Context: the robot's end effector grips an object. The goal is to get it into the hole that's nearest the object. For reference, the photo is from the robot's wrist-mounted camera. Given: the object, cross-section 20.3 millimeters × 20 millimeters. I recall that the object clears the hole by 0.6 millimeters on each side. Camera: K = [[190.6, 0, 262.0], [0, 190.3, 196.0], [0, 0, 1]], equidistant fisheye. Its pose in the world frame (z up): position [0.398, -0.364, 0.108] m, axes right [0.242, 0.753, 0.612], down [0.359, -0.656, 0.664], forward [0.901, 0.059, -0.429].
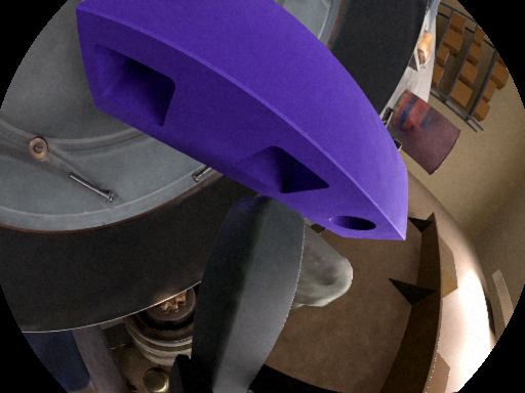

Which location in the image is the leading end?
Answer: (270, 203)
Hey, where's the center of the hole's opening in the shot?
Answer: (279, 175)
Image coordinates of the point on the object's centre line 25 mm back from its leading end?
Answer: (247, 285)
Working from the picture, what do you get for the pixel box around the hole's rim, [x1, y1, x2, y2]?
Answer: [230, 143, 332, 193]
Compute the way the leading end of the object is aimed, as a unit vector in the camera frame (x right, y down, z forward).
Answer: [0.27, -0.91, 0.31]
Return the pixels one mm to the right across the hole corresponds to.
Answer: 3.6
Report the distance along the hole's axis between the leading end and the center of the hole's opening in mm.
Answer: 6.8 mm
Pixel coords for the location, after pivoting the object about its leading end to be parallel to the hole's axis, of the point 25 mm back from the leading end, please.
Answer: (246, 284)
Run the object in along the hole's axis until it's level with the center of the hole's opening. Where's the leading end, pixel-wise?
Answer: (276, 183)
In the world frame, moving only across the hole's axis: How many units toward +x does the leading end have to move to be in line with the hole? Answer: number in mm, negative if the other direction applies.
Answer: -6.6
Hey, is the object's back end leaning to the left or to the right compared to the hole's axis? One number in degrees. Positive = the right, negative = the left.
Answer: 1
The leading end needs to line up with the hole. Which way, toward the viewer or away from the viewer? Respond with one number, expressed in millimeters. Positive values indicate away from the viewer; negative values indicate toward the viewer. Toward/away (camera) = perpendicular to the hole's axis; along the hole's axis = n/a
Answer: -6.9
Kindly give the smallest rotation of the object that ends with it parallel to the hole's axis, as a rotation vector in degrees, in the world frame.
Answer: [1, 1, 1]
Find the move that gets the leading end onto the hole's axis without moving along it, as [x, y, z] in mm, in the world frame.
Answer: [-6.6, 1.2, 1.7]
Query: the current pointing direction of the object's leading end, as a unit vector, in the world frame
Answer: [0.02, 0.82, -0.57]
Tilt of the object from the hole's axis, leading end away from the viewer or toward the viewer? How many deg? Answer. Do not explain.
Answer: 1° away
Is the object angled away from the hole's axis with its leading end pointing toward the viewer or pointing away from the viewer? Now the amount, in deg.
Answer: 1° away
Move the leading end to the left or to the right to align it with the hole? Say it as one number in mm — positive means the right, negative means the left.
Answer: 0.1
